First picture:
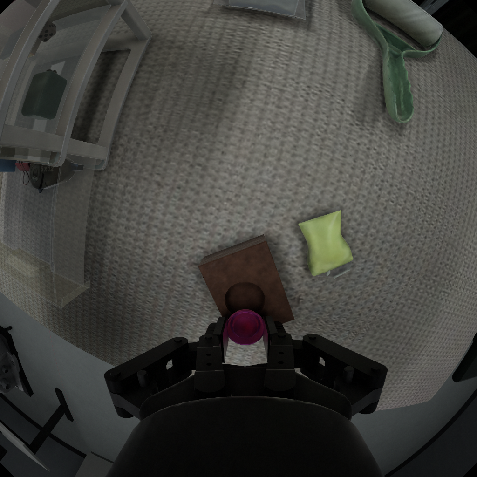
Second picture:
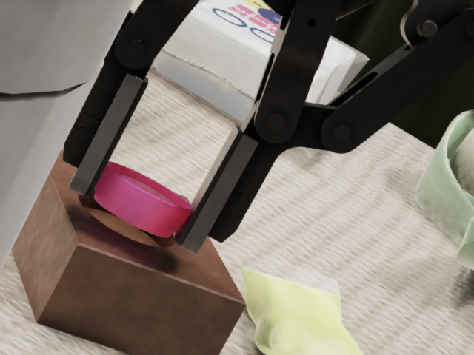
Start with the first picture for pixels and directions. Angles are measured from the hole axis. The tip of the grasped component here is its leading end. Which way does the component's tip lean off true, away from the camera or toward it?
Away

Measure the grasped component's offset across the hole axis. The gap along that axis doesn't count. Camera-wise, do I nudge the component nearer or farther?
nearer

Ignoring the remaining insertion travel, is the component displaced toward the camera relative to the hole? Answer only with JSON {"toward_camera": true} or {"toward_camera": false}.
{"toward_camera": false}

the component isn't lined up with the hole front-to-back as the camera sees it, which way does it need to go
forward, toward the camera

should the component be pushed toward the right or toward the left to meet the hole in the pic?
toward the left
